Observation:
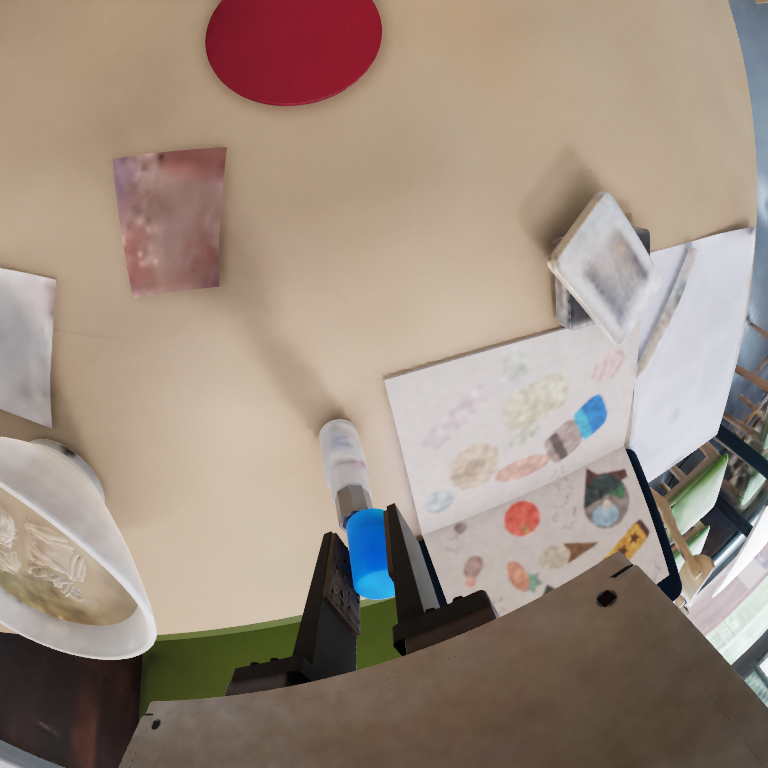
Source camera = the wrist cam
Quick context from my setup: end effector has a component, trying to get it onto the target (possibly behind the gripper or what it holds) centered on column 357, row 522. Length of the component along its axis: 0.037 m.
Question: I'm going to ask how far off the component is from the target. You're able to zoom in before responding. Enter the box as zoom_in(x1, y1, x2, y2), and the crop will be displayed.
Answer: zoom_in(300, 460, 440, 600)
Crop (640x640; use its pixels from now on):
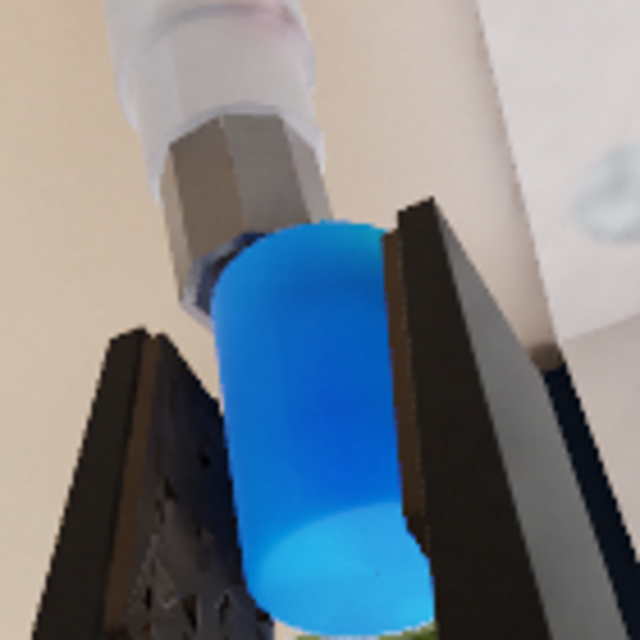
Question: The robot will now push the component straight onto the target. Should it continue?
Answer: Not yet. Tilt the component's back end 3° right and 3° to the far side, pivoting on its leading end. Shift the component 6 mm left. Then guide it straight on.
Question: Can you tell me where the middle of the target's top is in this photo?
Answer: (264, 287)
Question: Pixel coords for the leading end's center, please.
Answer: (322, 299)
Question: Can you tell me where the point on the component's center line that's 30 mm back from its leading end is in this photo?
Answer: (365, 515)
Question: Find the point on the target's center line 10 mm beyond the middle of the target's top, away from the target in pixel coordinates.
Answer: (280, 354)
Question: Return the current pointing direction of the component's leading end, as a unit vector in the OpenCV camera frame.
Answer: [-0.16, -0.41, 0.90]
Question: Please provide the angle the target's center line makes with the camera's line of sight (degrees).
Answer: 48°
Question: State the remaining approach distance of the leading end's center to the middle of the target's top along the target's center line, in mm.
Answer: 5 mm
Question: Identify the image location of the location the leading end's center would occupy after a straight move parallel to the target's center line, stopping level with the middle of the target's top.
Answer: (313, 266)
